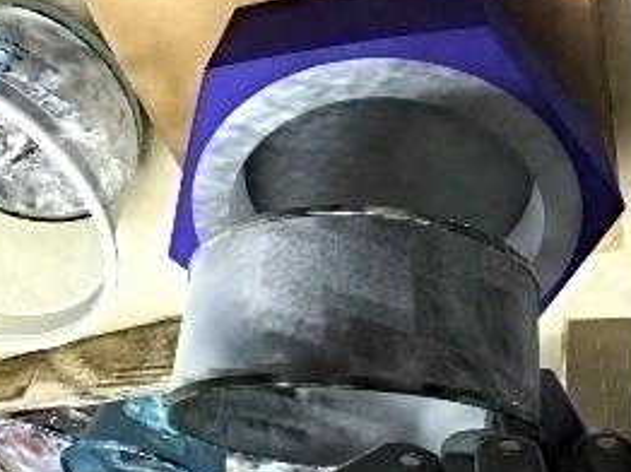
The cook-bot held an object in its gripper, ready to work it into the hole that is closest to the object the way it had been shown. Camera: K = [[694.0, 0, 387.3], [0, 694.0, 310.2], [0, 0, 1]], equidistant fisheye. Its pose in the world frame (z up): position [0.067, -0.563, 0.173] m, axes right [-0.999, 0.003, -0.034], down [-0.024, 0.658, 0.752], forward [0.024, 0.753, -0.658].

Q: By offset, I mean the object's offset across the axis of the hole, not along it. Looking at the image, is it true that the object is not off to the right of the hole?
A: Yes
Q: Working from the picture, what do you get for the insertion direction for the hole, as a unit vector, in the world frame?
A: [0.00, 0.00, -1.00]
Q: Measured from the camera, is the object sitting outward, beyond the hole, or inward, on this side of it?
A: Inward
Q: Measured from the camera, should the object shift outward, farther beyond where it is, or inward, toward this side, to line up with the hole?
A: Outward
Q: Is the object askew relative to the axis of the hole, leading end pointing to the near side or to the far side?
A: Near side
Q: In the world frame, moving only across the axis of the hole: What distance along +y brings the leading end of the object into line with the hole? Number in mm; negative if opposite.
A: 4.4
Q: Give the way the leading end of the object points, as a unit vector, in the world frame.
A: [-0.02, -0.31, -0.95]
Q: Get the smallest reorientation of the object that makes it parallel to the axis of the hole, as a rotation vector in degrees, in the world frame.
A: [18, -1, 0]
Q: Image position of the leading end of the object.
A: x=363, y=294
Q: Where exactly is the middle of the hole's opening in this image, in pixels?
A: x=385, y=232
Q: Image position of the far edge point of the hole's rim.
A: x=377, y=332
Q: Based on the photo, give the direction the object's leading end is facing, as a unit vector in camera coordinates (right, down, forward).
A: [0.06, -0.92, 0.39]
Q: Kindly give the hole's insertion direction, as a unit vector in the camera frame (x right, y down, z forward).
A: [0.03, -0.75, 0.66]
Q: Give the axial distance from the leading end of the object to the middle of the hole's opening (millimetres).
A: 27.1
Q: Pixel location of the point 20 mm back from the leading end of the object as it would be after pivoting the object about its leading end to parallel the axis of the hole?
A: x=358, y=360
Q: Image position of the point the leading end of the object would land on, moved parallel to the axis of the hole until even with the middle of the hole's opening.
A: x=369, y=219
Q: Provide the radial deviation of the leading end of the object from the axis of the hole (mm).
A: 6.1
